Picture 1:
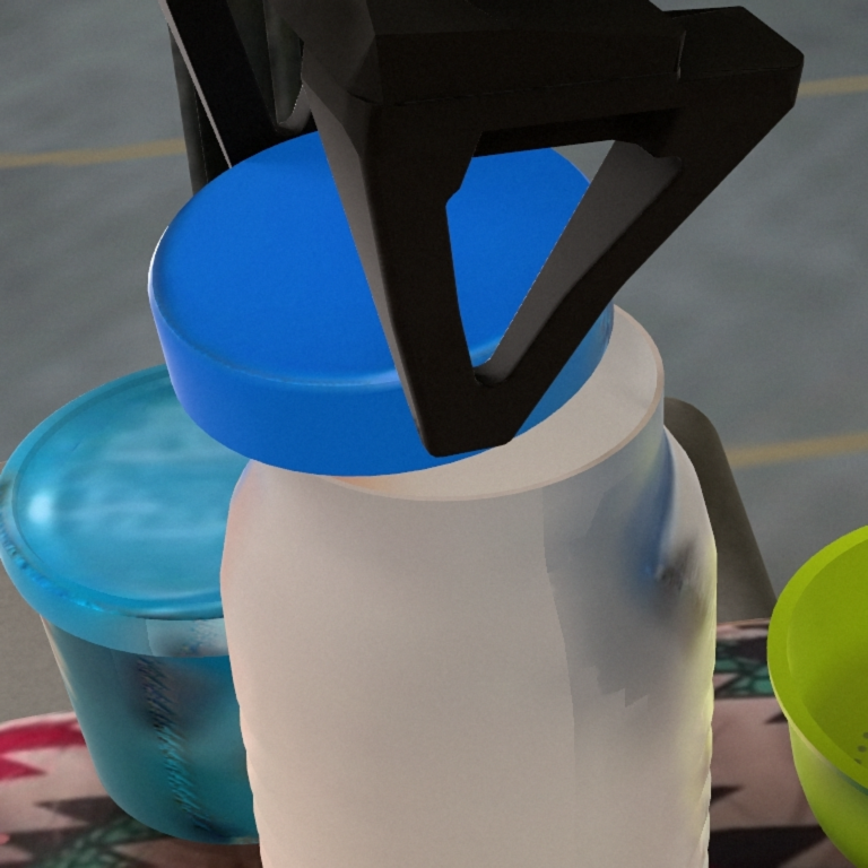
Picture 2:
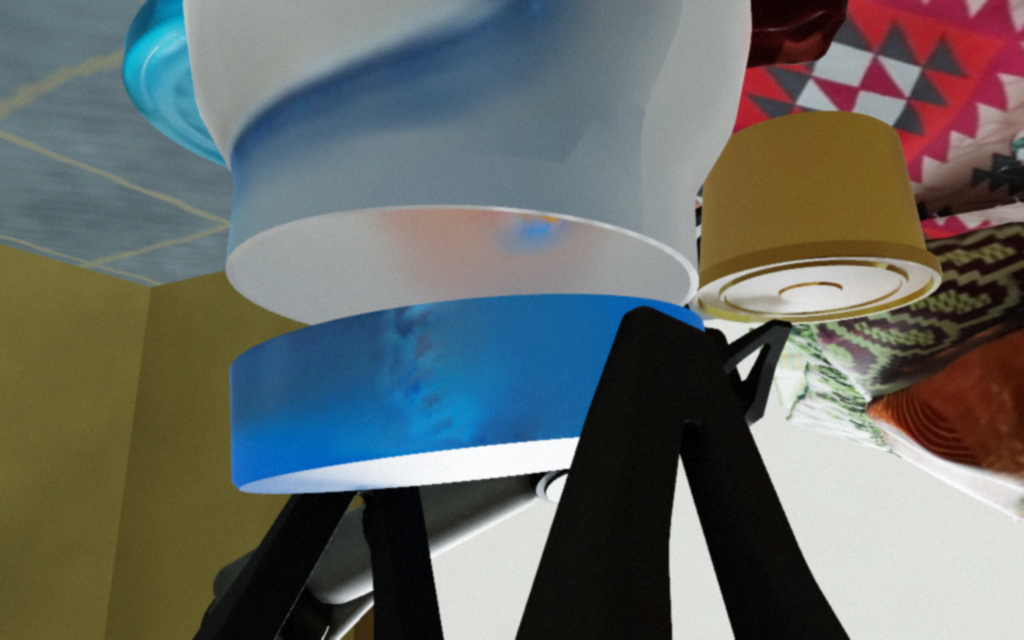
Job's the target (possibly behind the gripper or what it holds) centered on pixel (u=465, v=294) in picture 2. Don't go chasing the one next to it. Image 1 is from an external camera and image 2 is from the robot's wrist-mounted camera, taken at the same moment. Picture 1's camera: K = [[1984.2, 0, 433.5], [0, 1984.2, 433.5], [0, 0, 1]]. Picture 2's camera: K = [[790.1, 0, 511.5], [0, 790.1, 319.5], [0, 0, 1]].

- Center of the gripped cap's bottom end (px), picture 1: (389, 324)
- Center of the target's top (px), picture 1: (456, 375)
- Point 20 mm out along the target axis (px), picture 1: (449, 277)
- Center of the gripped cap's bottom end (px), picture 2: (471, 360)
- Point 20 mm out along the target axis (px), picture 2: (462, 421)
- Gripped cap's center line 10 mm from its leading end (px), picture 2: (477, 419)
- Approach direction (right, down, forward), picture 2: [0.01, -0.97, 0.26]
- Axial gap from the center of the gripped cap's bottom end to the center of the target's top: 8.1 mm
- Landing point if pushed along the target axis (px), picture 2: (472, 314)
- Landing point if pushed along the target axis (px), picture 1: (392, 363)
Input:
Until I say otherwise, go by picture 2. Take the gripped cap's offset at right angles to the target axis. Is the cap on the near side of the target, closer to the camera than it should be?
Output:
No
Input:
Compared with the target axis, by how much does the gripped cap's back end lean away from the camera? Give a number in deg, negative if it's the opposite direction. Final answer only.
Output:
0
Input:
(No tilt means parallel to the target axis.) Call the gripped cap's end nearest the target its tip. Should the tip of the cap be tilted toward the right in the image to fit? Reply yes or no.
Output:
yes
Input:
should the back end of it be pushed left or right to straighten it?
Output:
left
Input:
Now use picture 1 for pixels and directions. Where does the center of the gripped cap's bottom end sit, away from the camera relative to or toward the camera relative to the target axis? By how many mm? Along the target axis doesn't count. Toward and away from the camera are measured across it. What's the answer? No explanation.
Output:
5.5 mm away
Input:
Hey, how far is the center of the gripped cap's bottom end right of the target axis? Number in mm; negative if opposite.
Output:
-10.9
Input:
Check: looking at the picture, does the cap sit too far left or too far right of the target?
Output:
Too far left
